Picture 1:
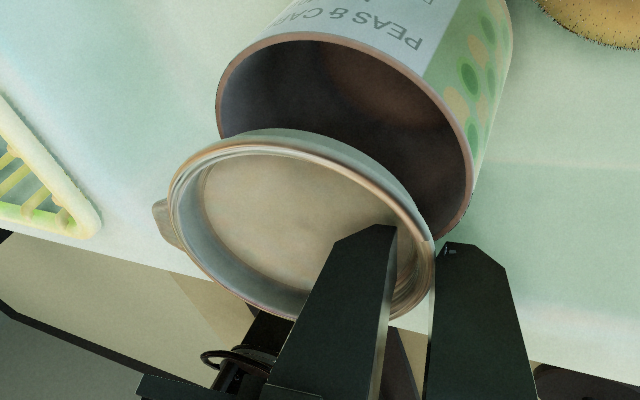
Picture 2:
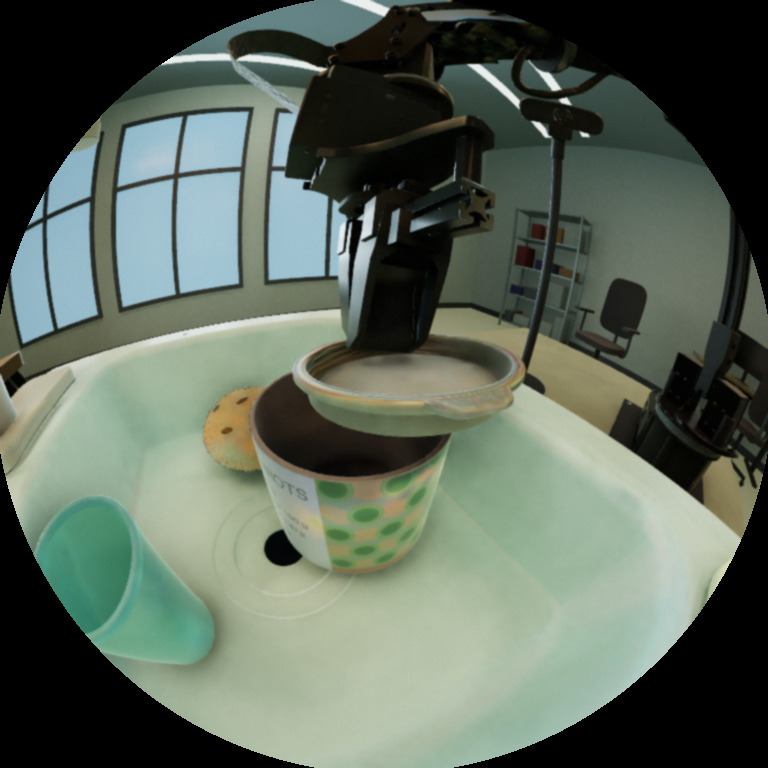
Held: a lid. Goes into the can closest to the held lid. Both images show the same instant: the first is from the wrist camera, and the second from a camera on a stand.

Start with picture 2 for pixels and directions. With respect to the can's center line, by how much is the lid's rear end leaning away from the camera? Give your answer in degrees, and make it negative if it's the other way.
7.2

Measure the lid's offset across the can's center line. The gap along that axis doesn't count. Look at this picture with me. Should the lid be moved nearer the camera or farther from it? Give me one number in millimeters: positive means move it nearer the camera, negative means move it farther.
+0.8 mm

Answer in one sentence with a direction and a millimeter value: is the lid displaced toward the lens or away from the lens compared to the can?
It is displaced 0.8 mm away from the lens.

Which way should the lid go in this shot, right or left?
It should go left.

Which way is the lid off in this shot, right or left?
It's off to the right.
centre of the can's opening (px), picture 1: (333, 163)
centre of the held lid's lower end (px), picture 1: (305, 224)
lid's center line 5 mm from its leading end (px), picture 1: (299, 239)
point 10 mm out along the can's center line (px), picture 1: (315, 192)
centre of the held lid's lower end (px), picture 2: (408, 383)
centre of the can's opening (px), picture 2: (351, 402)
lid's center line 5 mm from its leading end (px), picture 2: (408, 367)
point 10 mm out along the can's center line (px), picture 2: (352, 373)
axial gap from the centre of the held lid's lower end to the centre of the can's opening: 7.7 mm
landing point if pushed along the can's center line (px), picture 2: (406, 405)
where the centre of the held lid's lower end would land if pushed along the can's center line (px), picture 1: (317, 203)
